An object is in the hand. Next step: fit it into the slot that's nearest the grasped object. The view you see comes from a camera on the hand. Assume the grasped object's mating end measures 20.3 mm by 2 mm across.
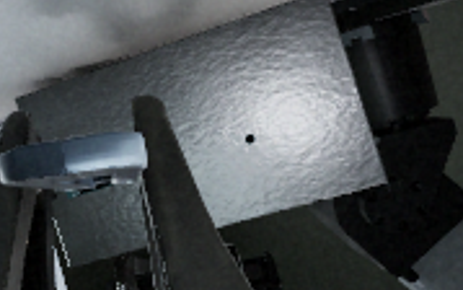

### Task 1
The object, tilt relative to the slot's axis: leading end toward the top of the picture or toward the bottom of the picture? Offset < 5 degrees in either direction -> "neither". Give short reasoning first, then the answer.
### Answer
Leading end at x=108, y=180
50 mm back along its center line: x=99, y=175
If it were straight, that would be at x=89, y=209
The difference has a component of 34.3 px toward the top of the picture
At about 3.88 px/mm, that's 34.3 / 3.88 = 8.8 mm
Its tail end leans asin(8.8 / 50) = 10° that way, so its leading end points toward the bottom of the picture
So: Down
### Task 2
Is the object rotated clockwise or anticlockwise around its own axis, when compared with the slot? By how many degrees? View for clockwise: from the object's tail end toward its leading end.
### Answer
Clockwise, 9 degrees
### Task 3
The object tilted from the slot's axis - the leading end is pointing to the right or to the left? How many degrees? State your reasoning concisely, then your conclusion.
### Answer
Leading end at x=108, y=180
50 mm back along its center line: x=99, y=175
If it were straight, that would be at x=89, y=209
The difference has a component of 8.5 px to the right
At about 3.9 px/mm, that's 8.5 / 3.9 = 2.2 mm
Its tail end leans asin(2.2 / 50) = 3° that way, so its leading end points to the left
So: Left, 3 degrees
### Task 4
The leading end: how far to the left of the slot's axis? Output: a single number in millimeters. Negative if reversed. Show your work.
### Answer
Leading end at x=108, y=180, slot at x=96, y=185
Gap along the axis ≈ 22.3 mm
Pushed straight in, it lands at x=114, y=172
Its miss has a component of 17.3 px to the right
Scale that way ≈ 2.51 px/mm
Offset = 17.3 / 2.51 = 6.9 mm
So: -6.9
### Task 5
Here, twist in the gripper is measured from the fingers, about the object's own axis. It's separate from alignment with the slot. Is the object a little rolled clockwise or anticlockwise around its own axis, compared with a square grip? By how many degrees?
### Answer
Anticlockwise, 3 degrees
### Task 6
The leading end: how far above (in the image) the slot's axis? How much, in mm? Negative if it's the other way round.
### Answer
5.4
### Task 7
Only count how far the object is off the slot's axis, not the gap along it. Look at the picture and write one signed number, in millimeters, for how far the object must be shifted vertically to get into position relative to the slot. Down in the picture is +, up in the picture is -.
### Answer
+5.4 mm
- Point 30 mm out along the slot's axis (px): x=86, y=199
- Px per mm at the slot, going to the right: 2.5
